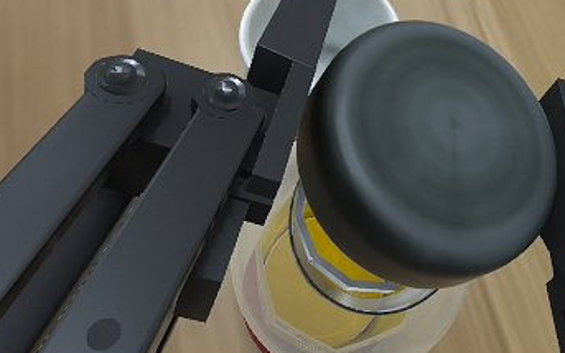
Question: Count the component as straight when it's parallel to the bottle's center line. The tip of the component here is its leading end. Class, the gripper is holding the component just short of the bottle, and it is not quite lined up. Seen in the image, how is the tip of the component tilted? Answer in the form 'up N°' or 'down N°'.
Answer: down 5.2°

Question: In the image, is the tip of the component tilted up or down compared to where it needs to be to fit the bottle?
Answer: down

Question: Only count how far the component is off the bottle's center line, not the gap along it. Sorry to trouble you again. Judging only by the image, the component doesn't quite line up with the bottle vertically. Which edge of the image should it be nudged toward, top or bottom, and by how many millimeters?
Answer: Bottom, 1.6 mm

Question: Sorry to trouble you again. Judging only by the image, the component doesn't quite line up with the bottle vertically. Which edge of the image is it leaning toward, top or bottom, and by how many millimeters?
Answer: Top, 1.6 mm

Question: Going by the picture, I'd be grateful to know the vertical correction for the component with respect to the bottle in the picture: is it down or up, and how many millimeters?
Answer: Down, 1.6 mm

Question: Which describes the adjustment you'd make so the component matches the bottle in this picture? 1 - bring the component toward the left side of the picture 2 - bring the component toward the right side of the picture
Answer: 1

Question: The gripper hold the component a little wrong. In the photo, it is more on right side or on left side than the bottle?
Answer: Right side

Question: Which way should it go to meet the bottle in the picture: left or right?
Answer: Left

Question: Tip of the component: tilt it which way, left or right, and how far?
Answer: 12.8° to the right

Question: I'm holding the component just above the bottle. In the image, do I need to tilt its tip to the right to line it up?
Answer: Yes
